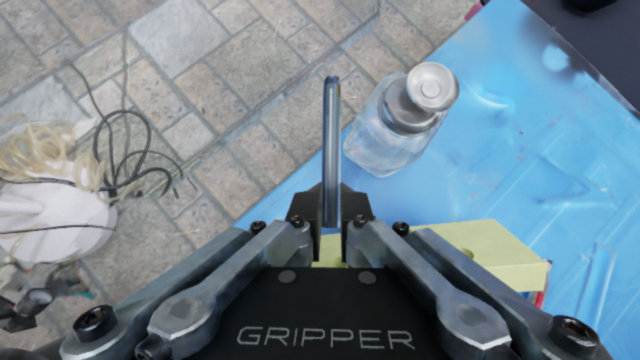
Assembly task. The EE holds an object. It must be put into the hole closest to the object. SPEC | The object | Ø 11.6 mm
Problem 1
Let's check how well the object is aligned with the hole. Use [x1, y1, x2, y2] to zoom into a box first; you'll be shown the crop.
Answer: [280, 150, 440, 310]
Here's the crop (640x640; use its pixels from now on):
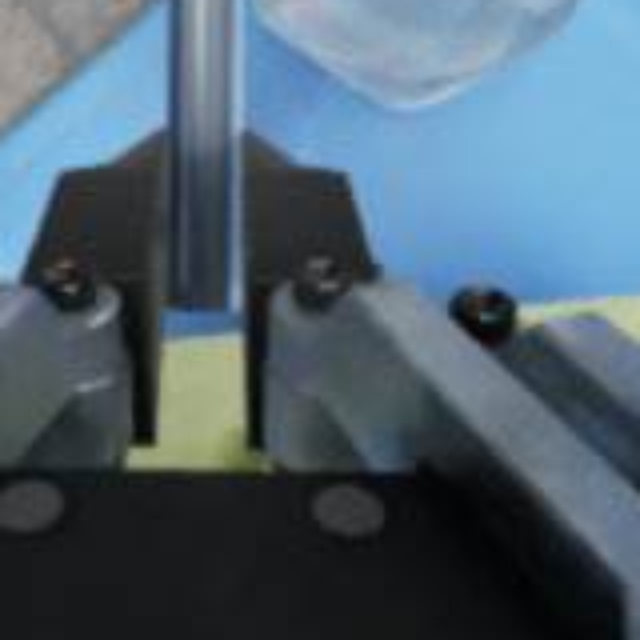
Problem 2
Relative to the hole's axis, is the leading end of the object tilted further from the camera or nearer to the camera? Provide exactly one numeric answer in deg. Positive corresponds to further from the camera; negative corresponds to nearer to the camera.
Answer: -22
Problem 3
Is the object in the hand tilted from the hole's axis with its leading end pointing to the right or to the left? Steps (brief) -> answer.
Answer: Leading end at [203, 306]
30 mm back along its center line: [205, 106]
If it were straight, that would be at [172, 119]
The difference has a component of 36.2 px to the right
At about 6.87 px/mm, that's 36.2 / 6.87 = 5.3 mm
Its back end leans asin(5.3 / 30) = 10° that way, so its leading end points to the left
So: left
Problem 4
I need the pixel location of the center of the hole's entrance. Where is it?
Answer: [226, 455]
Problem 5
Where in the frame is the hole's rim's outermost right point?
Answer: [270, 448]
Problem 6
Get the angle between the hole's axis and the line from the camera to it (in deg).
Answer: 52°
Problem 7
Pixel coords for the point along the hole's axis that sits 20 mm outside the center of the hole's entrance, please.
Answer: [208, 347]
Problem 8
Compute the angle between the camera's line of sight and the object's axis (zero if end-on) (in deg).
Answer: 82°
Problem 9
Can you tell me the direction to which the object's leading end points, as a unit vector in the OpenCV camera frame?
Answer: [-0.01, 1.00, -0.05]
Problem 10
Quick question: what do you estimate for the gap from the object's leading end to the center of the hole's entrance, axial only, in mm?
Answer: 27.2 mm
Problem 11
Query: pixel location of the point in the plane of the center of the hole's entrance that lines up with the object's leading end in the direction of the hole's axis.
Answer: [228, 455]
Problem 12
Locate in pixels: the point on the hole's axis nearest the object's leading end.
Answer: [201, 306]
